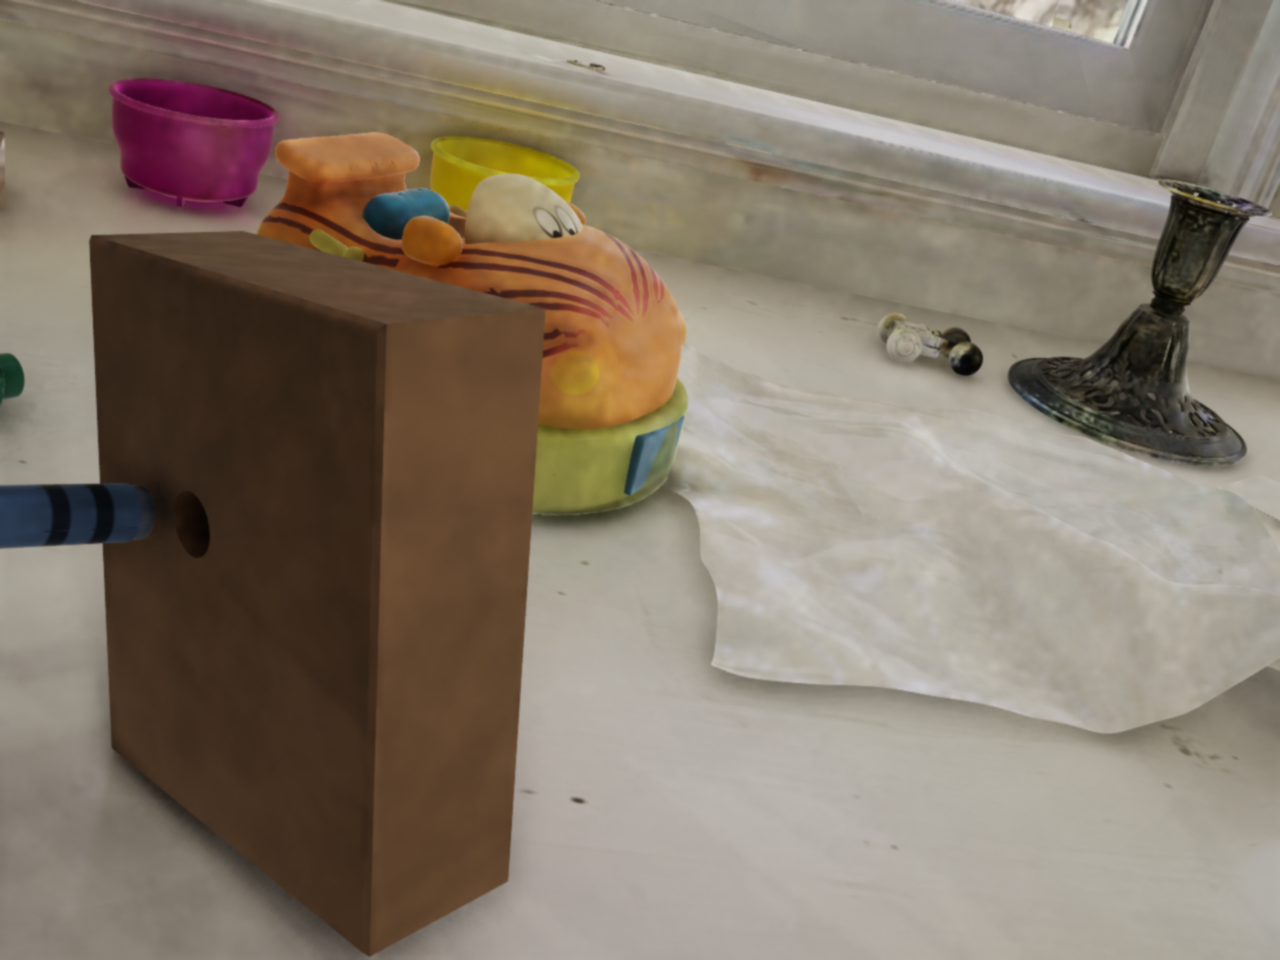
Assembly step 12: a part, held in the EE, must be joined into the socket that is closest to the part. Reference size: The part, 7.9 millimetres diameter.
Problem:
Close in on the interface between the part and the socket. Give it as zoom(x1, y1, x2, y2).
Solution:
zoom(0, 330, 320, 650)
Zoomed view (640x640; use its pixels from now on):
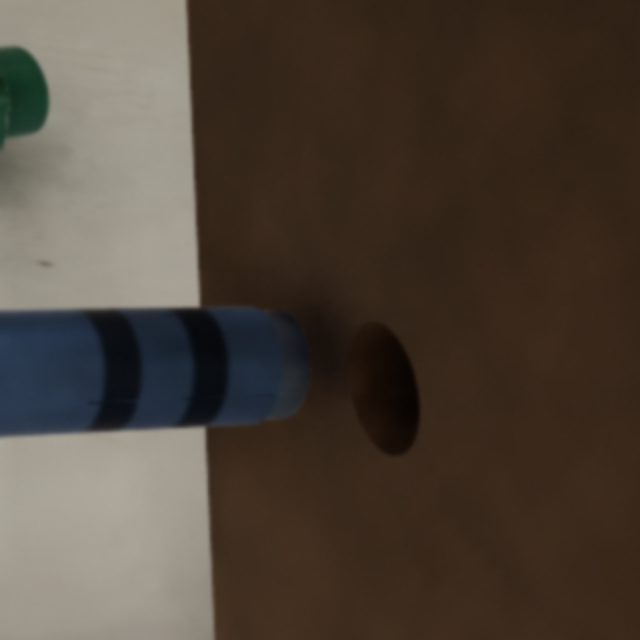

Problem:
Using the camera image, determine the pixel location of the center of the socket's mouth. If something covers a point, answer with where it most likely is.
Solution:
(383, 389)

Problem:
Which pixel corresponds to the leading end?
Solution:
(285, 364)

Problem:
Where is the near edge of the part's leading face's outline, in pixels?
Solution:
(314, 358)

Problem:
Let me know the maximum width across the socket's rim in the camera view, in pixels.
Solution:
137

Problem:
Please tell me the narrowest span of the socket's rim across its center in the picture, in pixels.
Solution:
66

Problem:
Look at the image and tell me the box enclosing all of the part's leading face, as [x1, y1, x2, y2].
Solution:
[257, 309, 314, 418]

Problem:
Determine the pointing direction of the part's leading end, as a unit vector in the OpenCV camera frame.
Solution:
[0.62, -0.01, 0.78]

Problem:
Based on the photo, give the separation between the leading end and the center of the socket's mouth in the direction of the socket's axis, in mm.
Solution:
2.8

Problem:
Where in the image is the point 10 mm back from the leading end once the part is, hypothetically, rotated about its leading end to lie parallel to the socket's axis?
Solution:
(139, 393)

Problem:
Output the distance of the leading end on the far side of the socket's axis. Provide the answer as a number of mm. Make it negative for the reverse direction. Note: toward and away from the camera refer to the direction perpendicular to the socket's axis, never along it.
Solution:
+7.1

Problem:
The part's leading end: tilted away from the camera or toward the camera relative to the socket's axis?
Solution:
Away

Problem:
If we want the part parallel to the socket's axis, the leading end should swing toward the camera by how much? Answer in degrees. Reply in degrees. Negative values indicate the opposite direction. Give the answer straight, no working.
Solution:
+4.8

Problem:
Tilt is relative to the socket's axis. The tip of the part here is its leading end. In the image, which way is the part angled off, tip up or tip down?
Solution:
Tip down

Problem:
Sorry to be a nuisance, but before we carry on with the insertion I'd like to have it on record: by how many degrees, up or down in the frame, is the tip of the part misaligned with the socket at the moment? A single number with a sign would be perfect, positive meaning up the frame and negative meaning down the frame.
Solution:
-8.6°

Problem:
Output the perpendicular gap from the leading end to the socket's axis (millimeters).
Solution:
7.7
